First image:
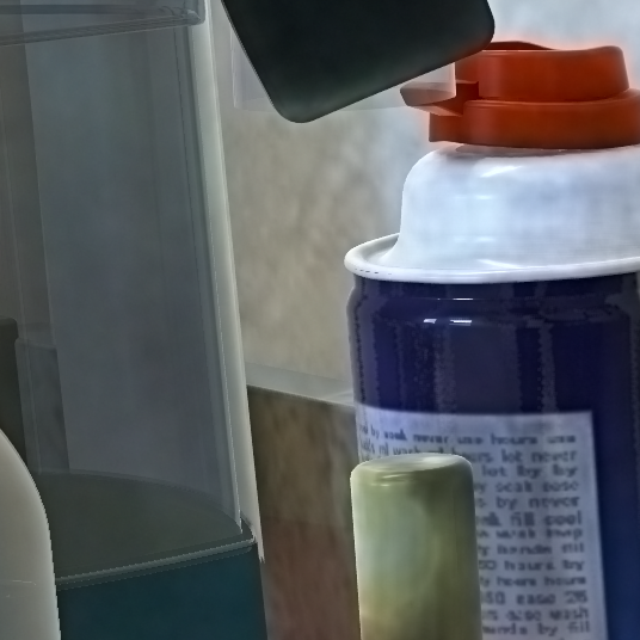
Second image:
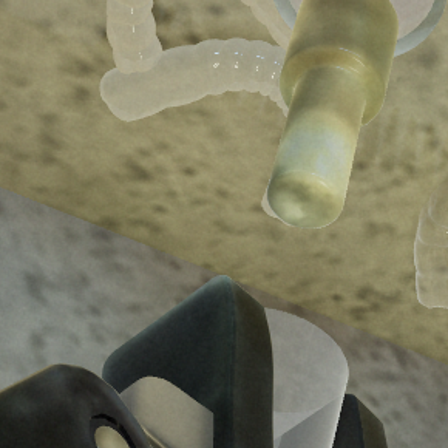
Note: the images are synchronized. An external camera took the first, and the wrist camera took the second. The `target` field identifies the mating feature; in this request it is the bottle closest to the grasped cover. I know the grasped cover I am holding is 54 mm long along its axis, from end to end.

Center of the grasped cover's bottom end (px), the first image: (345, 100)
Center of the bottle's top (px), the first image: (410, 462)
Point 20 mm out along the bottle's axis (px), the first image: (394, 259)
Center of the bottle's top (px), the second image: (303, 203)
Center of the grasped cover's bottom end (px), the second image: (269, 361)
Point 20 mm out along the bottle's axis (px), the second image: (281, 296)
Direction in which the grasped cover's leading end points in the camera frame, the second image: [0.18, -0.74, 0.65]
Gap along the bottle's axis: 35.8 mm
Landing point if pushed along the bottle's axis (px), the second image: (311, 184)
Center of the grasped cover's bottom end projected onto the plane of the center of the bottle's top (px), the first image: (375, 469)
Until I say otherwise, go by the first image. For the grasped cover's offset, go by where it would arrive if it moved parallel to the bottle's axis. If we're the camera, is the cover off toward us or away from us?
toward us
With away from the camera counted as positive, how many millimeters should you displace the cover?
2.5 mm
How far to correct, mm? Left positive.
-3.5 mm
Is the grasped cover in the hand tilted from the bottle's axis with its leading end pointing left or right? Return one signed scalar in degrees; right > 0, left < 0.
-0.8
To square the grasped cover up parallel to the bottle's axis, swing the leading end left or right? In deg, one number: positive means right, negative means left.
0.8
